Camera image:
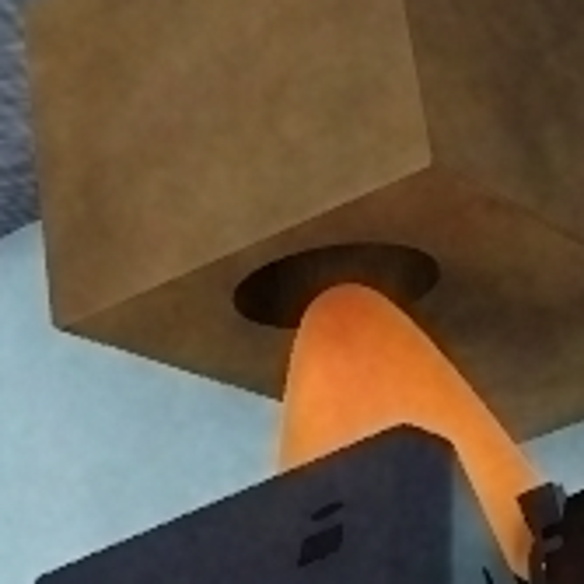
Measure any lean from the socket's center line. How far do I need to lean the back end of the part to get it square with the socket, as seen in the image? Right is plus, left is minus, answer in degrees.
-7°
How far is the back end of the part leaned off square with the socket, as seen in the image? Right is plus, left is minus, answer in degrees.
7°
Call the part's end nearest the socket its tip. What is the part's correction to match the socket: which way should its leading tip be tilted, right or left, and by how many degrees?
Right, 7 degrees
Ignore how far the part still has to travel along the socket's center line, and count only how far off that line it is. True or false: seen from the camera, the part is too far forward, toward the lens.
True
